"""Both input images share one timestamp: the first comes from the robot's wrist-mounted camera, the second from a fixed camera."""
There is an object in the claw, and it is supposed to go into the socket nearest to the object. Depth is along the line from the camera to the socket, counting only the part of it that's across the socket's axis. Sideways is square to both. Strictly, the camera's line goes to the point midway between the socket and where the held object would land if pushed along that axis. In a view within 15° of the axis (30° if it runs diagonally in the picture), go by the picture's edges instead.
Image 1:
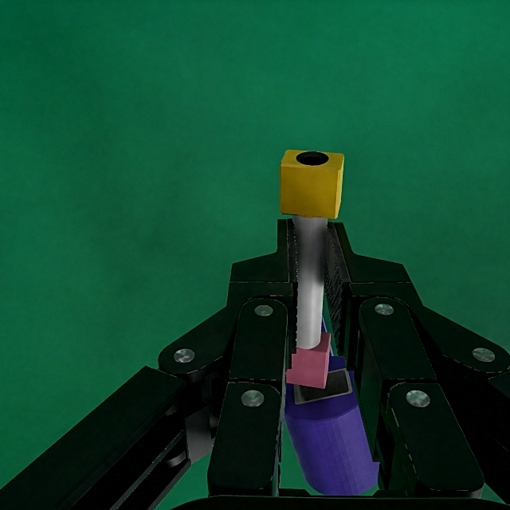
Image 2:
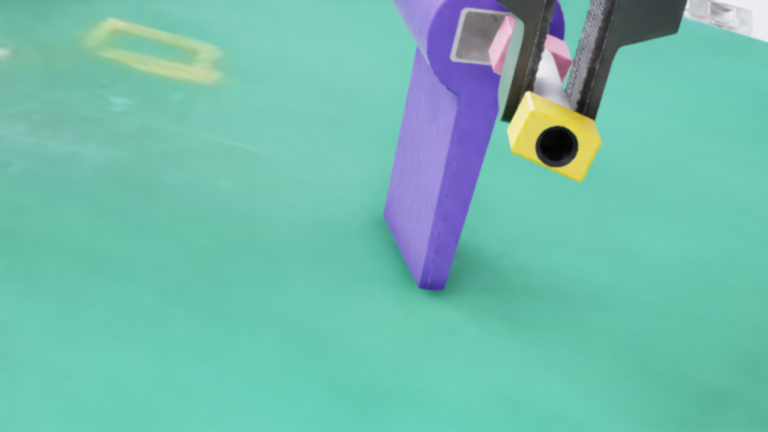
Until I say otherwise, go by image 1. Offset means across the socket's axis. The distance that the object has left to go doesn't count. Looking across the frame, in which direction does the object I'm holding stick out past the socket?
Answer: To the left.
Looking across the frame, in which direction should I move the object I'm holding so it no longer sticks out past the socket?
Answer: To the right.
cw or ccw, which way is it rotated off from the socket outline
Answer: cw
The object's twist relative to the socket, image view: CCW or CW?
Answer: CW
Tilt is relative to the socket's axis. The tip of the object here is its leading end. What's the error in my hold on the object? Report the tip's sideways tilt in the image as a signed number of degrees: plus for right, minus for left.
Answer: -14°
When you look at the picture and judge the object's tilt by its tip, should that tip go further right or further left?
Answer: The tip should go further right.
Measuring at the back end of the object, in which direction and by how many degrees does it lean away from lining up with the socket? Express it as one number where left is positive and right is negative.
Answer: -14°
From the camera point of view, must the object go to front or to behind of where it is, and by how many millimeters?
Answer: To behind, 1.3 mm
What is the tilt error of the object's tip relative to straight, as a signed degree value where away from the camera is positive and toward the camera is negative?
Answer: +11°
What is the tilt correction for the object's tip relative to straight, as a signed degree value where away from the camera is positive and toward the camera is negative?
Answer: -11°
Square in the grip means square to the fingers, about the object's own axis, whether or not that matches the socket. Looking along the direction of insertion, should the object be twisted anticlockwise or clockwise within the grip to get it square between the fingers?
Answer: anticlockwise
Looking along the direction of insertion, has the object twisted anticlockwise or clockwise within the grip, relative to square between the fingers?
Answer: clockwise
